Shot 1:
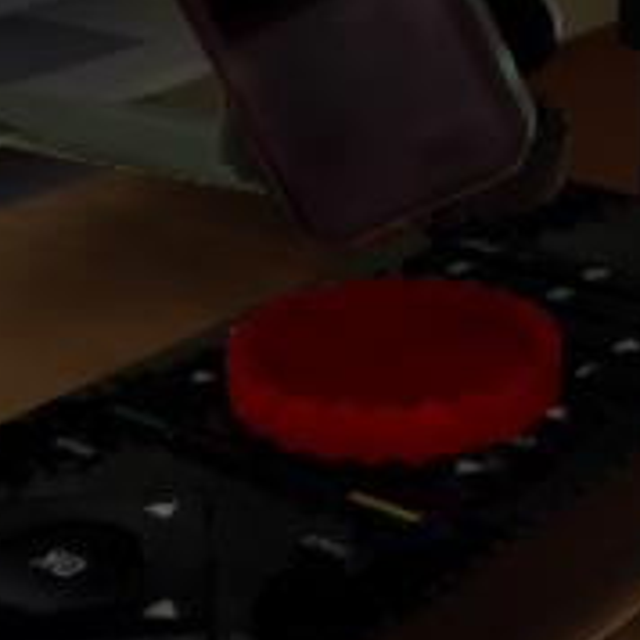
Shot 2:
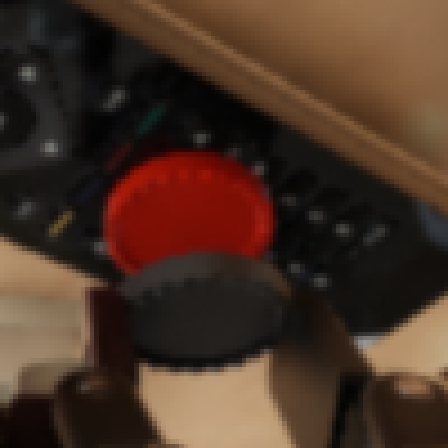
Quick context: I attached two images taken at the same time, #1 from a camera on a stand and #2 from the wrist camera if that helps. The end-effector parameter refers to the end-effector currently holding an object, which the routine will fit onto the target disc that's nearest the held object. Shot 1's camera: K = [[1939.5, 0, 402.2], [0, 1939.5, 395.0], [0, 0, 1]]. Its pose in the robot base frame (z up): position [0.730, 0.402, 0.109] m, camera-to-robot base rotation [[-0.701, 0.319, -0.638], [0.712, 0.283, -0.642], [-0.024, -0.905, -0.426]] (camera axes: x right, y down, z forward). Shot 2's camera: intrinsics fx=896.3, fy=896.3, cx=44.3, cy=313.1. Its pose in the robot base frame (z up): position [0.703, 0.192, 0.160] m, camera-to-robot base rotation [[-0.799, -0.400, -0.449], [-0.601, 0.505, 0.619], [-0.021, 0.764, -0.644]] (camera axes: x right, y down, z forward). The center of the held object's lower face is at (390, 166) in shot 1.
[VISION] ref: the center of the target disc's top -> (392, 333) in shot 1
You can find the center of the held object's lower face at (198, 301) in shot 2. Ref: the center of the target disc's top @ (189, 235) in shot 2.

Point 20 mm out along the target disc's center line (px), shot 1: (387, 138)
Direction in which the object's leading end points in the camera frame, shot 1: [-0.10, 0.90, 0.43]
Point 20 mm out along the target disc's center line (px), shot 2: (198, 312)
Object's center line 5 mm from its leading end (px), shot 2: (200, 324)
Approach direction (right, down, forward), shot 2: [0.02, -0.76, 0.64]
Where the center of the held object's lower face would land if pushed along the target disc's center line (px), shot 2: (190, 236)
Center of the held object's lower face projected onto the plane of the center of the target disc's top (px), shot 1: (395, 332)

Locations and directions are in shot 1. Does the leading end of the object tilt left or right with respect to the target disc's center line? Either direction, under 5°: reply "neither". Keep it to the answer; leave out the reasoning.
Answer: Left

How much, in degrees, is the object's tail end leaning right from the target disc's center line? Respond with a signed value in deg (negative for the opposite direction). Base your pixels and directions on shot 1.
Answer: 6.8

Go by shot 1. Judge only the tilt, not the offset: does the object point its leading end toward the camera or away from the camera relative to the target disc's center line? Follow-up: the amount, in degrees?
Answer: Away, 0.5°

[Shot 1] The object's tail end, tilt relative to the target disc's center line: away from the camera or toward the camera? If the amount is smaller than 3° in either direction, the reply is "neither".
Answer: neither
